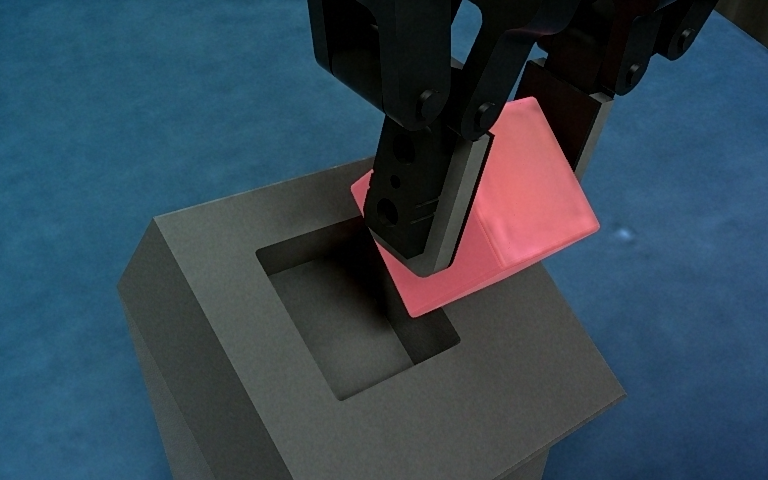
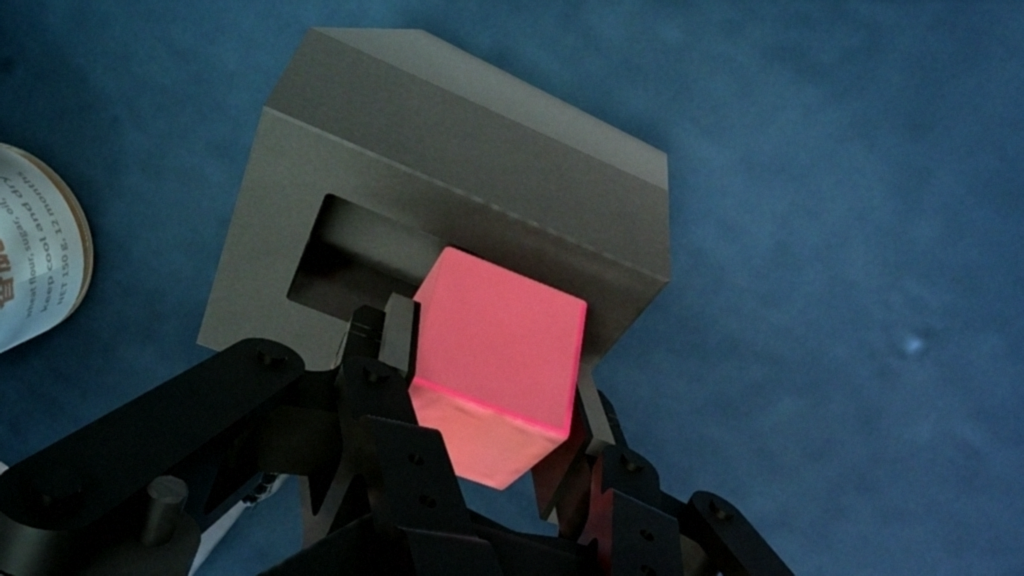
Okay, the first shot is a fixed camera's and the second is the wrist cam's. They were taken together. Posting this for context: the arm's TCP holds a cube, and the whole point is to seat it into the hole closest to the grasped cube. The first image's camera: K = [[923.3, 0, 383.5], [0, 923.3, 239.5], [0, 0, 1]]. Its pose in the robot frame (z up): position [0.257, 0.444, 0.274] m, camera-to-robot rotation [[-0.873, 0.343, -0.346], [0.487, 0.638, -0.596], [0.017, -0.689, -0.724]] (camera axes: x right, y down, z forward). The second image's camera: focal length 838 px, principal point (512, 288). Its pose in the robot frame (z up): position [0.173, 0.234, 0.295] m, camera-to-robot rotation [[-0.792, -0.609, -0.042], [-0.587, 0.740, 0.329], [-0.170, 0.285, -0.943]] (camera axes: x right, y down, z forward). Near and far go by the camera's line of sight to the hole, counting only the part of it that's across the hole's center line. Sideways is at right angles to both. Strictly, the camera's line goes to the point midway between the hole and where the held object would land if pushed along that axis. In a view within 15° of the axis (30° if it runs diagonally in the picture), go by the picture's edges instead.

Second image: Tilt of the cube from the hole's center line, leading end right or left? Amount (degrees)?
0.9° right
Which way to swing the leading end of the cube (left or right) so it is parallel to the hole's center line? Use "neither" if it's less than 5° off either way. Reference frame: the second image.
neither
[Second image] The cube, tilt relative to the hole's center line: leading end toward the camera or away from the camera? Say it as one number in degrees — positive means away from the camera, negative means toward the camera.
-8.7
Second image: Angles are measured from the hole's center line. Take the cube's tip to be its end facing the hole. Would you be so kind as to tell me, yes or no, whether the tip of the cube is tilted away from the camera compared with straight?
No
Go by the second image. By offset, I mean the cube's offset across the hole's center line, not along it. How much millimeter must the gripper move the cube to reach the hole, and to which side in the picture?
27 mm to the left
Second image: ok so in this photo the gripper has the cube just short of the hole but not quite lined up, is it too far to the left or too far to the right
too far to the right
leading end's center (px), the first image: (429, 234)
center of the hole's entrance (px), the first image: (361, 298)
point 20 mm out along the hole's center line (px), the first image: (401, 258)
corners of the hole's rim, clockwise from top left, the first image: (253, 250), (381, 208), (462, 342), (338, 403)
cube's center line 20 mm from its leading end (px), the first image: (478, 203)
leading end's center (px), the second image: (489, 309)
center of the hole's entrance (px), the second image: (382, 279)
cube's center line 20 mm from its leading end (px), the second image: (474, 380)
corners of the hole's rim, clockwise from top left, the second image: (326, 191), (488, 258), (429, 353), (284, 298)
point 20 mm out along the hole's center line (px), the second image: (362, 339)
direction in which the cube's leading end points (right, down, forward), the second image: [0.16, -0.79, 0.59]
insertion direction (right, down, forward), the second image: [0.11, -0.70, 0.70]
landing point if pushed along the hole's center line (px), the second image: (491, 299)
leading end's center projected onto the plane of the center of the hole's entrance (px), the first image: (422, 241)
